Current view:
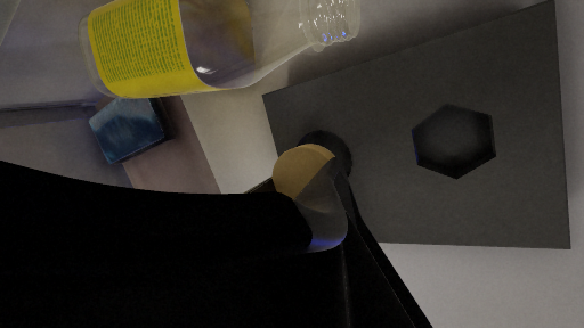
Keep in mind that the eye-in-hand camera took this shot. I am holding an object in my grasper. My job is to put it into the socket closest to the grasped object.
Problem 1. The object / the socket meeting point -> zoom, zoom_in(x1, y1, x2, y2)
zoom_in(260, 100, 390, 230)
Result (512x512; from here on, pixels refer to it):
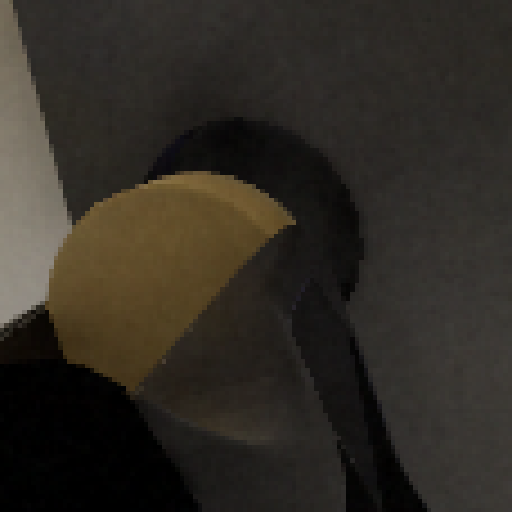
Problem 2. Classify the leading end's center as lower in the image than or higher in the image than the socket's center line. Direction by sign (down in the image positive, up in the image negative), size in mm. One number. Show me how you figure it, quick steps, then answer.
Leading end at [201, 294], socket at [243, 238]
Gap along the axis ≈ 12.3 mm
Pushed straight in, it lands at [237, 267]
Its miss has a component of 29.2 px down in the image
Scale that way ≈ 6.85 px/mm
Offset = 29.2 / 6.85 = 4.3 mm
Final answer: 4.3
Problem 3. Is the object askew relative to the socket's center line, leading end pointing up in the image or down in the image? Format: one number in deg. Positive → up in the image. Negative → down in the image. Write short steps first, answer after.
Leading end at [201, 294]
10 mm back along its center line: [176, 312]
If it were straight, that would be at [167, 320]
The difference has a component of 9.1 px up in the image
At about 7.69 px/mm, that's 9.1 / 7.69 = 1.2 mm
Its rear end leans asin(1.2 / 10) = 7° that way, so its leading end points down in the image
Final answer: -7
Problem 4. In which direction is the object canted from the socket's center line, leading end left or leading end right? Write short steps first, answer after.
Leading end at [201, 294]
10 mm back along its center line: [176, 312]
If it were straight, that would be at [167, 320]
The difference has a component of 8.9 px right
At about 7.59 px/mm, that's 8.9 / 7.59 = 1.2 mm
Its rear end leans asin(1.2 / 10) = 7° that way, so its leading end points left
Final answer: left
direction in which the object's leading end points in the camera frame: [0.36, -0.18, 0.91]
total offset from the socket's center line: 4.3 mm
